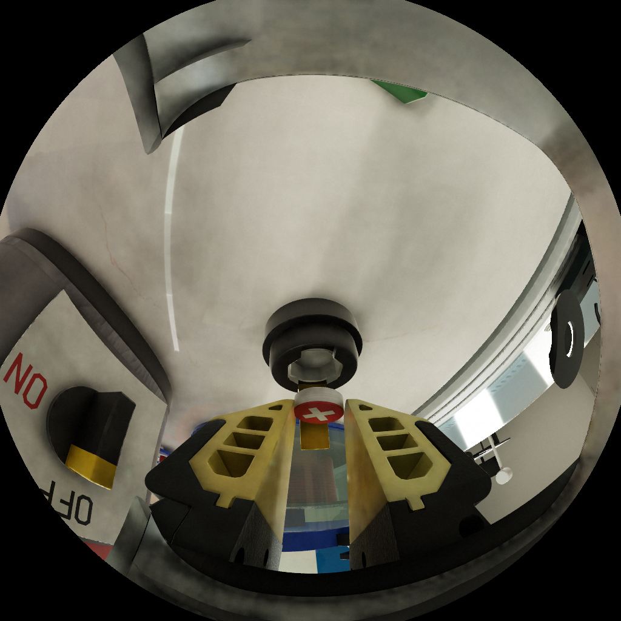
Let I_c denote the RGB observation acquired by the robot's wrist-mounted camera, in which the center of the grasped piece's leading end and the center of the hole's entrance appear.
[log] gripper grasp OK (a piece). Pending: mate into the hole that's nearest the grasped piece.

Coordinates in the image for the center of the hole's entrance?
[315, 370]

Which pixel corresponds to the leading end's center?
[318, 398]

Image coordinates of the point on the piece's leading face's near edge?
[317, 386]

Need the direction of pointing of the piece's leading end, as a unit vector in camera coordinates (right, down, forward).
[0.03, -0.62, 0.78]

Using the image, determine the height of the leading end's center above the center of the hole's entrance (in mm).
12.9

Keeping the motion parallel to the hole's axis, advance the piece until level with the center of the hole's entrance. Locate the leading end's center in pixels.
[316, 376]

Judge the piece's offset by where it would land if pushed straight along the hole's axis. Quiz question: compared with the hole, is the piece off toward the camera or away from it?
Away from it

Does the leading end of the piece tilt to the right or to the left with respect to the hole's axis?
right

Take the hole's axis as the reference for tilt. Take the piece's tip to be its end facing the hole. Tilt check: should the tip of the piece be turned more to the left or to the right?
left
